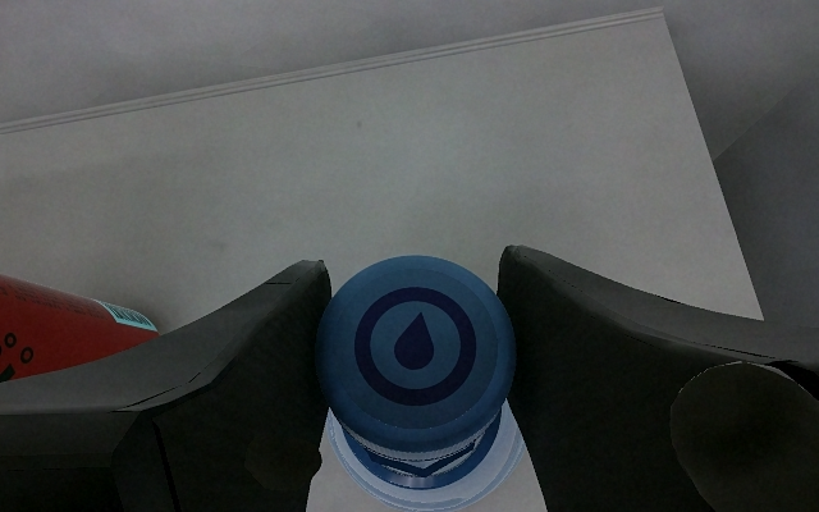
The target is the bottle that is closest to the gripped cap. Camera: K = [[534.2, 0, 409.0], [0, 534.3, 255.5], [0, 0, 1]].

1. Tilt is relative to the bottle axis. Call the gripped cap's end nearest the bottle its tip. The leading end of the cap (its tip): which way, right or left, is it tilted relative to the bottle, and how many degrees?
Left, 3.6°

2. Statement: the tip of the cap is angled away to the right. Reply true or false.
false

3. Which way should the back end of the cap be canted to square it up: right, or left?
It should be canted left.

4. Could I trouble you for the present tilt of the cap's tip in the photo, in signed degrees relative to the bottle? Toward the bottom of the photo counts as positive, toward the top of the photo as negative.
+10.4°

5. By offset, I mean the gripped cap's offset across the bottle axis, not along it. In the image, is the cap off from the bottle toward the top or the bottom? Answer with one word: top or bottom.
top

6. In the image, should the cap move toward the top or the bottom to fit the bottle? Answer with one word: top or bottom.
bottom

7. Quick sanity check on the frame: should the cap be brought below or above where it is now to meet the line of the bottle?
Below
